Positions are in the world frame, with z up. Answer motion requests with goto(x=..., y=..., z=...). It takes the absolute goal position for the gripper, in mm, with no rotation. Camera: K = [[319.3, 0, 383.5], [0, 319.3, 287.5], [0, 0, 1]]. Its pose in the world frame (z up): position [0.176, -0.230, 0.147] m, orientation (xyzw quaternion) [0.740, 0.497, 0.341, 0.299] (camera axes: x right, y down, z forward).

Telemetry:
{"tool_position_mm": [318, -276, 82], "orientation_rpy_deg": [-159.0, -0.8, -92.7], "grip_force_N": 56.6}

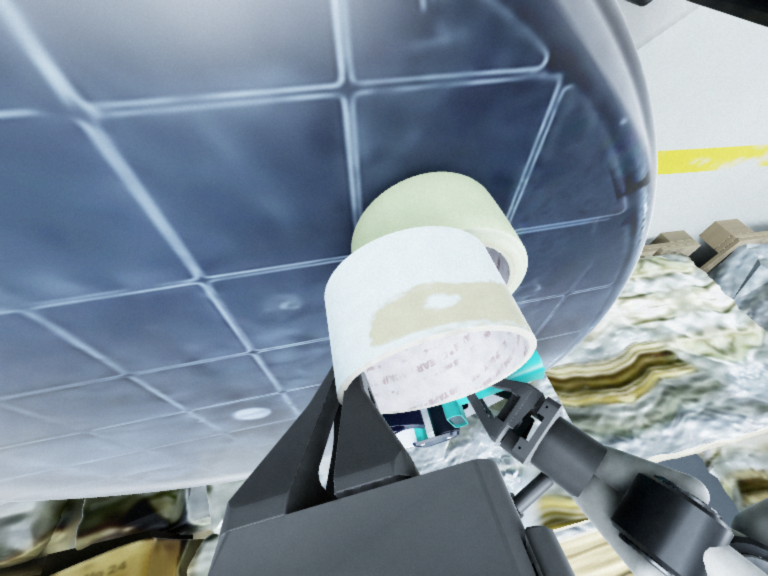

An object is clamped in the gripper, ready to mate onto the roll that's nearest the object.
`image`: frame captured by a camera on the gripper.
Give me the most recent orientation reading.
[-159.0, -0.8, -92.7]
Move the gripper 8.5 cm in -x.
goto(x=233, y=-276, z=82)
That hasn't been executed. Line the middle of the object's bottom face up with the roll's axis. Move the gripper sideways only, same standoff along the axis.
goto(x=343, y=-257, z=82)
